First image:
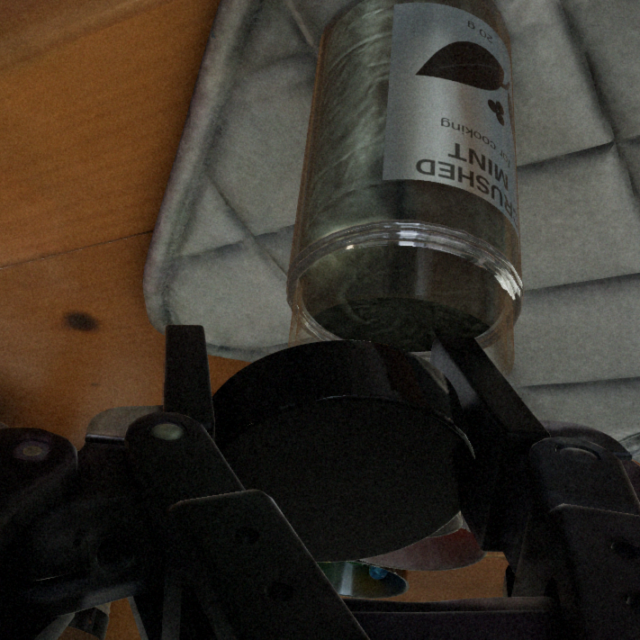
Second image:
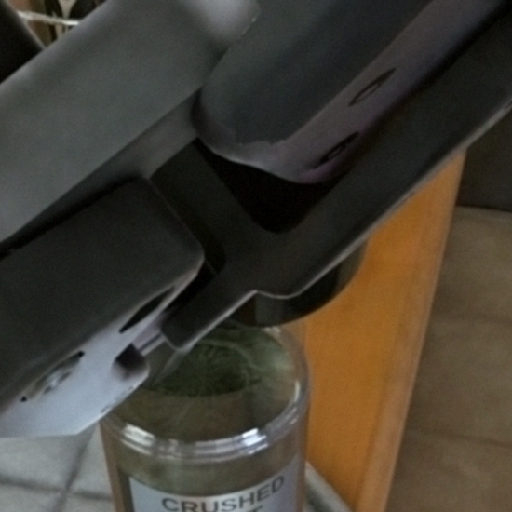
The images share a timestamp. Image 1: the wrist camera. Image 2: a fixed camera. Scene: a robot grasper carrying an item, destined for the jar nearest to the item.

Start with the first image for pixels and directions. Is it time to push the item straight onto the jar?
No. Tilt the item's tail end 12° left and 13° to the far side, pivoting on its leading end. Move the item 11.1 mm right and 2.1 mm to the far side. Then push it straight on.
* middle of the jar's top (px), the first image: (397, 356)
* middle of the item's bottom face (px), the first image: (328, 430)
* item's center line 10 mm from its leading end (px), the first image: (336, 477)
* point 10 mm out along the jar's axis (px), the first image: (394, 404)
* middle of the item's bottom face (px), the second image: (242, 223)
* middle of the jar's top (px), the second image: (198, 327)
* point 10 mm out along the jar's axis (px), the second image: (195, 284)
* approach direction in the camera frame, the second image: [0.07, 0.65, 0.75]
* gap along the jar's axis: 17.5 mm
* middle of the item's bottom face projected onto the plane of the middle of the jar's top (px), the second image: (243, 301)
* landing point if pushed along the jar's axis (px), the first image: (336, 345)
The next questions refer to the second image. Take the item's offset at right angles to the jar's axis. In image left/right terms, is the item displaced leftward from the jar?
No
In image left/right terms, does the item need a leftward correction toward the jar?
Yes
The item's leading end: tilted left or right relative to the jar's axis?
left
